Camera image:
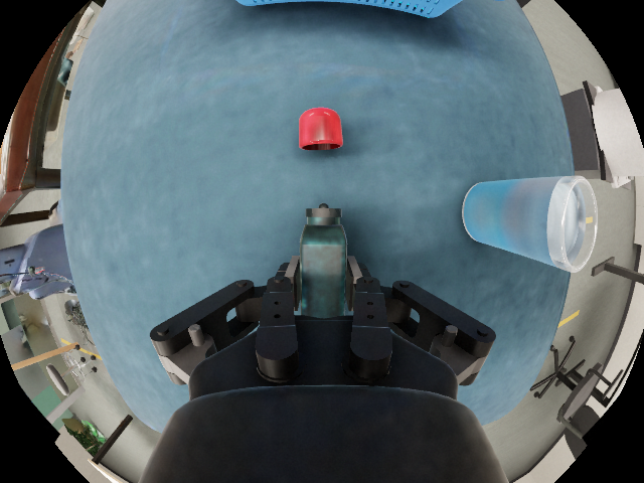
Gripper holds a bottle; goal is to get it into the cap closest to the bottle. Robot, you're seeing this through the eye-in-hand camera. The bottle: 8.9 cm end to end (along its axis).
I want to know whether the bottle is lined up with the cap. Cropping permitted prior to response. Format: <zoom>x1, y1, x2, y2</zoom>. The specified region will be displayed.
<zoom>220, 130, 440, 350</zoom>
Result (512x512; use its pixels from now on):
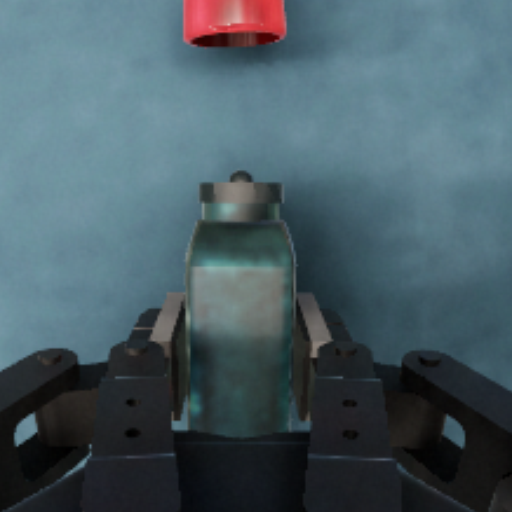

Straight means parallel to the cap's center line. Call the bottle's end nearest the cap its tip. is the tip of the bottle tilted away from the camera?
yes

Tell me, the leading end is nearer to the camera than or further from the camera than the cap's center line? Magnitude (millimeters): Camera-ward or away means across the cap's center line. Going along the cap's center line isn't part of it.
Hard to tell from this view: probably between 6.0 mm nearer and 10.0 mm further. A closer look or another angle would help.

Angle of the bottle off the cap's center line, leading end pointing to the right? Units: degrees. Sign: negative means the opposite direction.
3

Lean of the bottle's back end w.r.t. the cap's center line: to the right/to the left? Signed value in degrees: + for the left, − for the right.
3

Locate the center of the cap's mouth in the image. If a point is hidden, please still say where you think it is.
x=235, y=39

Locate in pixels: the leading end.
x=241, y=169

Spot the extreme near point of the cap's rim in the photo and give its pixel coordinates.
x=234, y=31

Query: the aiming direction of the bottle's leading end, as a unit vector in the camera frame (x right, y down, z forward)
[0.01, -0.99, -0.11]

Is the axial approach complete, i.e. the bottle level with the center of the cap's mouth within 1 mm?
no

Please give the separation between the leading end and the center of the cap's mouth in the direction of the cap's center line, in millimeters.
36.7 mm

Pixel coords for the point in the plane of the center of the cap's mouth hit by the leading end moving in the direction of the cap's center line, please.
x=234, y=37
